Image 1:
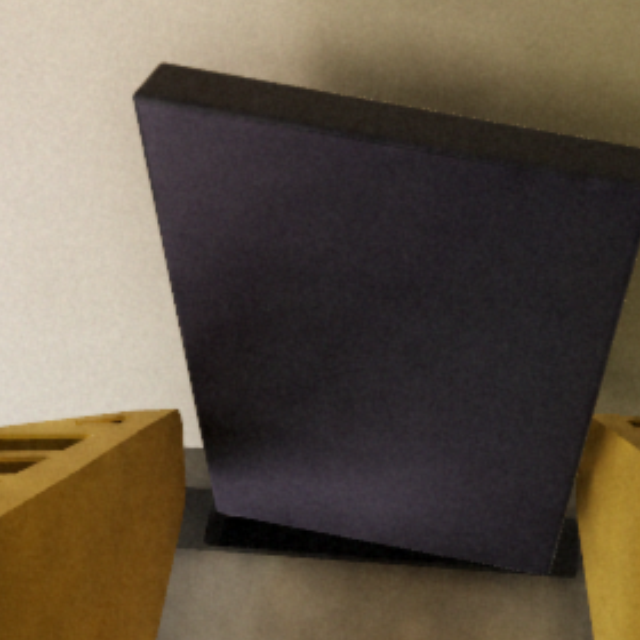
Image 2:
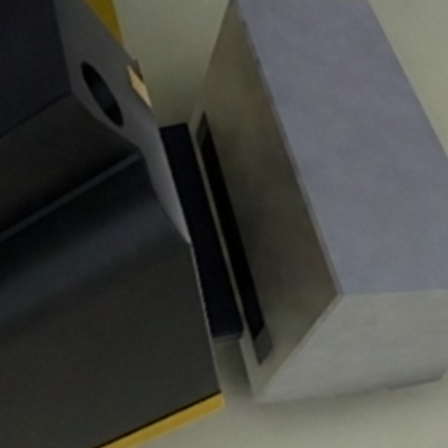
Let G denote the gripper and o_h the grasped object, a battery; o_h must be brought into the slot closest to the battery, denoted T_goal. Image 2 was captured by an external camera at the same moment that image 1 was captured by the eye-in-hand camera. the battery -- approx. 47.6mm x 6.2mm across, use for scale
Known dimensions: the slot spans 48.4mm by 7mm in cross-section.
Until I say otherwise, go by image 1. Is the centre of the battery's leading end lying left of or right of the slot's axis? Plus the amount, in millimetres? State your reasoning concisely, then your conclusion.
Leading end at (386, 525), slot at (379, 532)
Gap along the axis ≈ 2.9 mm
Pushed straight in, it lands at (386, 530)
Its miss has a component of 7.1 px right
Scale that way ≈ 6.99 px/mm
Offset = 7.1 / 6.99 = 1.0 mm
Answer: right, 1.0 mm
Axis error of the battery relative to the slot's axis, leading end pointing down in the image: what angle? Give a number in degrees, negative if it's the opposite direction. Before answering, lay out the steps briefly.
Leading end at (386, 525)
50 mm back along its center line: (394, 282)
If it were straight, that would be at (389, 397)
The difference has a component of 122.6 px up in the image
At about 9.11 px/mm, that's 122.6 / 9.11 = 13.5 mm
Its back end leans asin(13.5 / 50) = 16° that way, so its leading end points down in the image
Answer: +16
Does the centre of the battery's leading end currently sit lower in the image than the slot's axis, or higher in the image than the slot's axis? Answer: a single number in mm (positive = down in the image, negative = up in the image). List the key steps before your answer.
Leading end at (386, 525), slot at (379, 532)
Gap along the axis ≈ 2.9 mm
Pushed straight in, it lands at (386, 530)
Its miss has a component of 2.1 px up in the image
Scale that way ≈ 7.18 px/mm
Offset = 2.1 / 7.18 = 0.3 mm
Answer: -0.3
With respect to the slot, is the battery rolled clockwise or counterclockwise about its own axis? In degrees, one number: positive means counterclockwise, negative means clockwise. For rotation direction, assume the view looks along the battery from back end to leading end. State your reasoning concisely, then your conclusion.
Across its leading end, its midline runs from (223, 494) to (551, 557)
Matched to the slot, that would run from (216, 513) to (552, 537)
So it's rolled about 7° clockwise
Answer: -7
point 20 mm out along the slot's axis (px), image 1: (379, 494)
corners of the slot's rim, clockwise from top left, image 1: (213, 494), (545, 521), (544, 570), (202, 544)
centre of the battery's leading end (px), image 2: (214, 225)
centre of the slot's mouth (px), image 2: (229, 227)
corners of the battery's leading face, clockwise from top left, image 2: (187, 120), (245, 329), (243, 339), (188, 136)
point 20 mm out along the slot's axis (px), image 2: (132, 230)
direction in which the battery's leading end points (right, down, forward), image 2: [0.98, -0.21, 0.06]
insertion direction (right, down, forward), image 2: [0.96, -0.05, 0.28]
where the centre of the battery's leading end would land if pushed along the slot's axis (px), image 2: (227, 224)
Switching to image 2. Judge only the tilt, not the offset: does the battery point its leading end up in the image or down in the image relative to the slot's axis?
up
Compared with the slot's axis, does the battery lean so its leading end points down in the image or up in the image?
up
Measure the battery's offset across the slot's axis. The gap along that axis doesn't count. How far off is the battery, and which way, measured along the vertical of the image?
0.6 mm toward the top
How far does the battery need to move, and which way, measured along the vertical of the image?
0.6 mm toward the bottom
